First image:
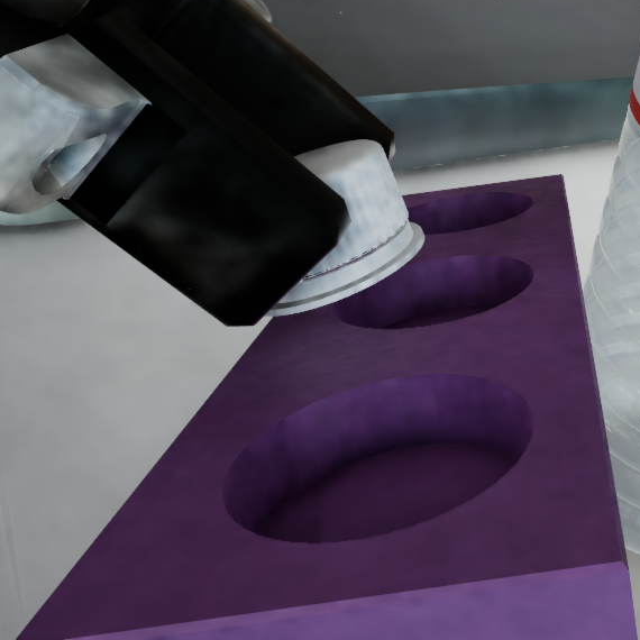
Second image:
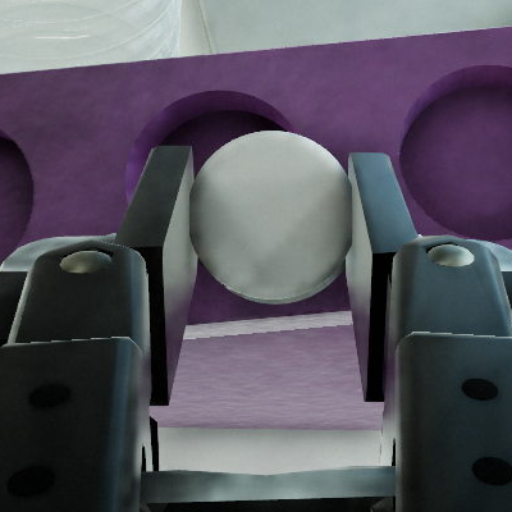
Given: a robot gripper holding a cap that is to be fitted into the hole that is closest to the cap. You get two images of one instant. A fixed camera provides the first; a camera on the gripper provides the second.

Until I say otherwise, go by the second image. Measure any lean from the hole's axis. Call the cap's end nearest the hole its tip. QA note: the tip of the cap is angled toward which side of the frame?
Left

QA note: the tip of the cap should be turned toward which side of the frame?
Right

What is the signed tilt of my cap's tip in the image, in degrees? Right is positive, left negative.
-5°

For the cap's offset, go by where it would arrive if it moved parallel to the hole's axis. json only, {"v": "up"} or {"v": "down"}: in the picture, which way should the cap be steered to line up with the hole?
{"v": "up"}

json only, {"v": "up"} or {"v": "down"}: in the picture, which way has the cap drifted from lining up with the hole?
{"v": "down"}

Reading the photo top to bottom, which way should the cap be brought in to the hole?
Toward the top

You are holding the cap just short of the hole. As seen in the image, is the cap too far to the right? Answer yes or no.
Yes

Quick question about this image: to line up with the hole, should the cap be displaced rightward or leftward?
It should be displaced leftward.

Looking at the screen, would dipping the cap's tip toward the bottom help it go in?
Yes

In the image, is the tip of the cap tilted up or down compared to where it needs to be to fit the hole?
up

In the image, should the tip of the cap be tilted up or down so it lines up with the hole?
down
